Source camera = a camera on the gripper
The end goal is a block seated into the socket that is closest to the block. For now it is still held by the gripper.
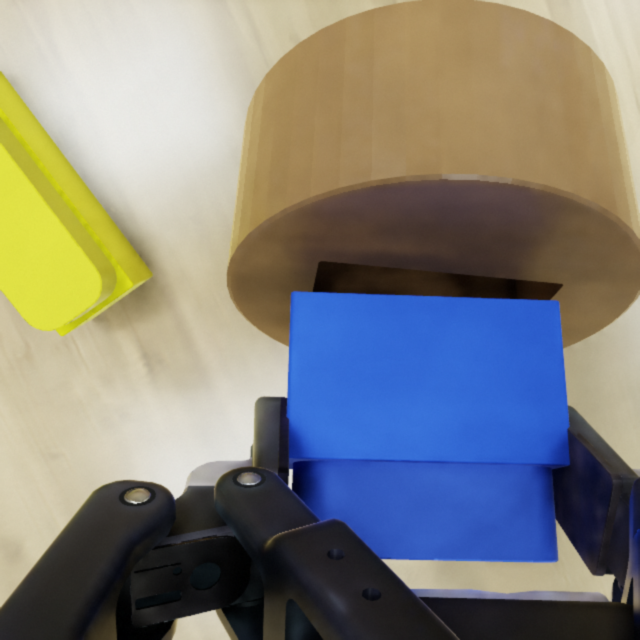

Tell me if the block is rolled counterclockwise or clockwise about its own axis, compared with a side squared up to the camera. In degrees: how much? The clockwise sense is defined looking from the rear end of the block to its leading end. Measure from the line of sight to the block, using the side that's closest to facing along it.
Clockwise, 10°

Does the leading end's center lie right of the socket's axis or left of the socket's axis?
Left

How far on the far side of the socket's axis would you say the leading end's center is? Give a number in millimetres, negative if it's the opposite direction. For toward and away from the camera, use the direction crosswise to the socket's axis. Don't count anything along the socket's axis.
-11.9

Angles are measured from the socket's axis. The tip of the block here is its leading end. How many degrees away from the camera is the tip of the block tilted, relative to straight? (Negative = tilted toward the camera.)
-9°

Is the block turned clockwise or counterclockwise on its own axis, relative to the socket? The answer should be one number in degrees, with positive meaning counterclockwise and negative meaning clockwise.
3

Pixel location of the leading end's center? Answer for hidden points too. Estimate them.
(414, 315)

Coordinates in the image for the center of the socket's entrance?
(428, 300)

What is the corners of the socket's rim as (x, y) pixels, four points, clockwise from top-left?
(318, 260), (564, 284), (519, 334), (307, 315)

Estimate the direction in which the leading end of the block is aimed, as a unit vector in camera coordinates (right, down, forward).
[0.02, -0.96, 0.29]

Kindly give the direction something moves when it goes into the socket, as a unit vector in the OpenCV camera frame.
[0.05, -0.90, 0.43]

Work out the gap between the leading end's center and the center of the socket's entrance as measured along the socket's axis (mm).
10.2 mm

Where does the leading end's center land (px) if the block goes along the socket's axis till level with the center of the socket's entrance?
(414, 280)

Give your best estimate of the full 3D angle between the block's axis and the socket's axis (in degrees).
9°
